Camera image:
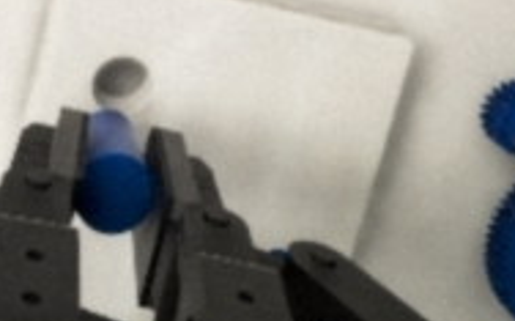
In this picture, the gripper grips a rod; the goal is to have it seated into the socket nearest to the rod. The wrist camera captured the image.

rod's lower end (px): [106, 139]
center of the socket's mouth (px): [122, 86]
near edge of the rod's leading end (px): [101, 109]
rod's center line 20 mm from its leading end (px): [108, 158]
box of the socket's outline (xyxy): [92, 57, 152, 115]
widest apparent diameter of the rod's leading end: 62 px
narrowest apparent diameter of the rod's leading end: 60 px
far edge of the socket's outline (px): [126, 114]
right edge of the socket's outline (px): [152, 81]
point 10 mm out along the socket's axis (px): [125, 99]
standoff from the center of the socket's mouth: 14 mm
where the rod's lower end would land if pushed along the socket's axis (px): [103, 119]
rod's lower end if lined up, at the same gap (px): [126, 104]
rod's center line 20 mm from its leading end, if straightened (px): [110, 174]
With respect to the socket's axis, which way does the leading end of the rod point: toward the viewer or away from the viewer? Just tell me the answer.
away
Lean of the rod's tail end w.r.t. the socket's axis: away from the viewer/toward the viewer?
toward
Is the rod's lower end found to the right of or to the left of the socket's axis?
left
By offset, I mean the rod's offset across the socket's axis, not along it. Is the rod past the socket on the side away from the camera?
Yes
